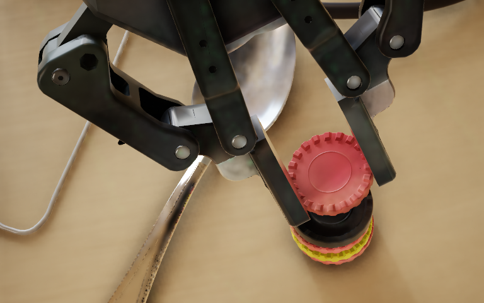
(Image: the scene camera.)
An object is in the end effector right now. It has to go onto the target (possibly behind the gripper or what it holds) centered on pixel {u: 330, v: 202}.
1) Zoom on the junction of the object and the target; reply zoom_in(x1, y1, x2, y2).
zoom_in(210, 80, 430, 300)
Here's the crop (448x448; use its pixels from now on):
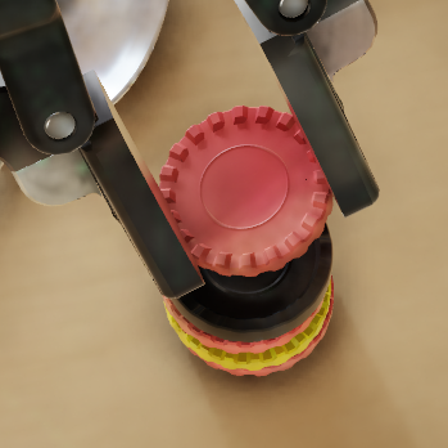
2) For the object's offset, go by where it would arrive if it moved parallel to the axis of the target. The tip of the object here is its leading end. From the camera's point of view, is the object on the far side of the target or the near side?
The far side
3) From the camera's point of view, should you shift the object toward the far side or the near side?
The near side
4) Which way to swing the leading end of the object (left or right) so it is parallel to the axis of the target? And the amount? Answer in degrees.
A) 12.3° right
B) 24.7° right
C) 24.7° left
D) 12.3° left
D
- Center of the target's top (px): x=246, y=249
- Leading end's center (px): x=248, y=195
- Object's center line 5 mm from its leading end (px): x=242, y=185
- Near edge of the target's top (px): x=245, y=332
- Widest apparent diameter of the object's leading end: 175 px
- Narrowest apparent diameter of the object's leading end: 157 px
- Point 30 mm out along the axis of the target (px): x=246, y=182
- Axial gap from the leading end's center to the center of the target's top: 6.6 mm
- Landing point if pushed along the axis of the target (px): x=248, y=210
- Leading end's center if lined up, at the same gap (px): x=246, y=235
